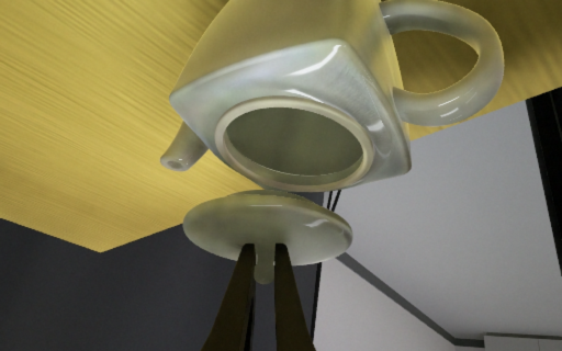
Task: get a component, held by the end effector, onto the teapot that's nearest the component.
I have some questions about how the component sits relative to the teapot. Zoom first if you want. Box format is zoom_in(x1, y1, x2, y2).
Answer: zoom_in(160, 70, 430, 340)
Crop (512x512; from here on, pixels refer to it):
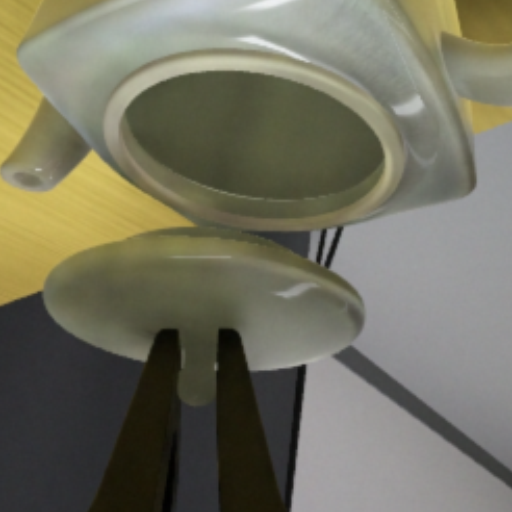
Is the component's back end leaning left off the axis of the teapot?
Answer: No
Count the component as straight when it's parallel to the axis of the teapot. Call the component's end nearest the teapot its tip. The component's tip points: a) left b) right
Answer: a
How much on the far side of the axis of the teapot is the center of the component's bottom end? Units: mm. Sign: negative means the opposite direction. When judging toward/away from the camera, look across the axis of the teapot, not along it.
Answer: +27
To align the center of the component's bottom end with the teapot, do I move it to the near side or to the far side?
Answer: Near side
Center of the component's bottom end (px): (207, 274)
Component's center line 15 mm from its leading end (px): (200, 353)
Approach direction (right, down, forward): [0.16, -0.85, 0.49]
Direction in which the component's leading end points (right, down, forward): [0.07, -0.86, 0.50]
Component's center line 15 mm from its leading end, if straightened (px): (192, 352)
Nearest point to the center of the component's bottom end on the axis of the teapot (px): (241, 209)
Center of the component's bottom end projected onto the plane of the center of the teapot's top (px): (216, 231)
